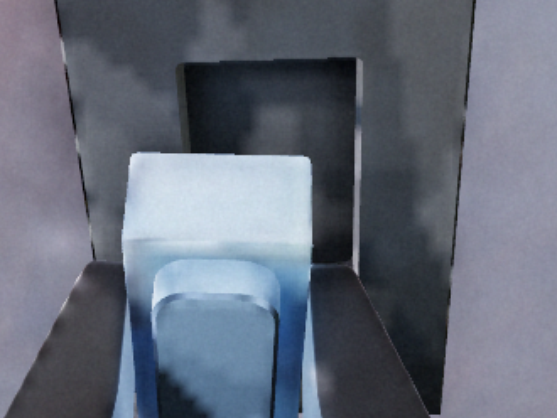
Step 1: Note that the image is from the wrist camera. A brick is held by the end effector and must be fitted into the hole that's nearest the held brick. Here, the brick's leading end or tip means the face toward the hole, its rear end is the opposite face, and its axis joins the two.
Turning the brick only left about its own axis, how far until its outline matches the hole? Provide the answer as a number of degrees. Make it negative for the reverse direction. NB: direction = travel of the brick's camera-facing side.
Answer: 3
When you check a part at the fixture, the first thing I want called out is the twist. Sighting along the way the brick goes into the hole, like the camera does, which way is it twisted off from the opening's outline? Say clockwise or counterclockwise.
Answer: clockwise
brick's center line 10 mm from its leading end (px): (216, 351)
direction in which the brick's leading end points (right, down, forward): [0.09, -0.69, 0.72]
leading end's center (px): (220, 267)
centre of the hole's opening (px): (272, 195)
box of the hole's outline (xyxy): [174, 57, 363, 311]
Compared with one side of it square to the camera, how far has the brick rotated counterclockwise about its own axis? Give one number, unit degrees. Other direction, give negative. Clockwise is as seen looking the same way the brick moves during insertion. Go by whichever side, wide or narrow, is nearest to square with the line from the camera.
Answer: 1
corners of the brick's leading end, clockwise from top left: (130, 151), (311, 155), (295, 364), (146, 358)
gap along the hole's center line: 12.0 mm
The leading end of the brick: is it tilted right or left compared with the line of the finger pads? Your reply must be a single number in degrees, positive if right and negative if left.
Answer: 1
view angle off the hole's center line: 38°
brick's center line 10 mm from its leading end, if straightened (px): (216, 341)
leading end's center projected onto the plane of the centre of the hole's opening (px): (223, 192)
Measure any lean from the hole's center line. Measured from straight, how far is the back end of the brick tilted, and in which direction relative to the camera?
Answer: 9°, away from the camera
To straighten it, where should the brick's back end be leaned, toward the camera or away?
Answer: It should be leaned toward the camera.
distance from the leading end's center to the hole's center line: 5.1 mm
